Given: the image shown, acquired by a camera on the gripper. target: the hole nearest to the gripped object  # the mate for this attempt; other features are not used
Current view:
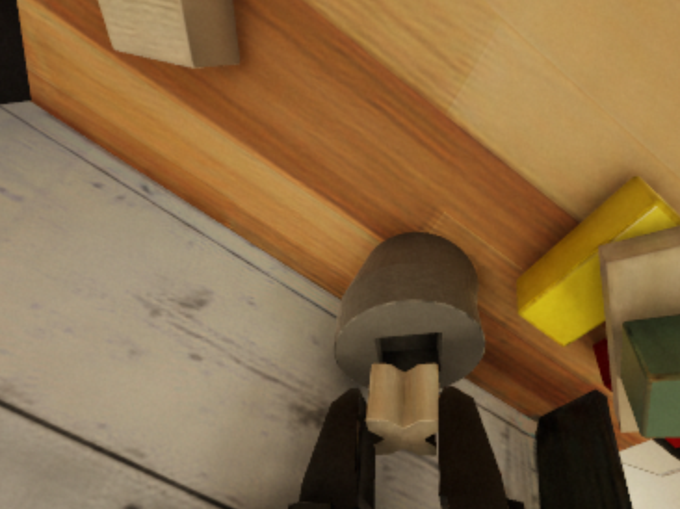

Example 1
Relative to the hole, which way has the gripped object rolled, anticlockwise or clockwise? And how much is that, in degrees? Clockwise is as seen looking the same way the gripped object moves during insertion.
3° clockwise
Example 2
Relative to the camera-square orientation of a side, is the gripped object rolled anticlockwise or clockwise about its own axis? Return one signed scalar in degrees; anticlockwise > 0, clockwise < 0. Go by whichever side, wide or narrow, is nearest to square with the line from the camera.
1
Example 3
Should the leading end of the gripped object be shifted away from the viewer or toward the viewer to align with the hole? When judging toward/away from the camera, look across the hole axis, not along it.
Away
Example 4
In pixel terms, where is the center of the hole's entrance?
(409, 355)
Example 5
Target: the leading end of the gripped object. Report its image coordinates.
(404, 383)
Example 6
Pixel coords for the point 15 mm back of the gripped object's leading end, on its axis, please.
(403, 415)
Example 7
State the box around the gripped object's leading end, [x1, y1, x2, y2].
[371, 362, 437, 401]
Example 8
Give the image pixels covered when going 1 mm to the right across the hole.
2.3
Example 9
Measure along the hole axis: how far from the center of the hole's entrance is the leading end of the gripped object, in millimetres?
18.2 mm
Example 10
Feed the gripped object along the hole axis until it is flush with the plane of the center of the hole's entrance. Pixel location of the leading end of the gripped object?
(402, 347)
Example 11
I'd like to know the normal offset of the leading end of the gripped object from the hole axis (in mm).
6.8
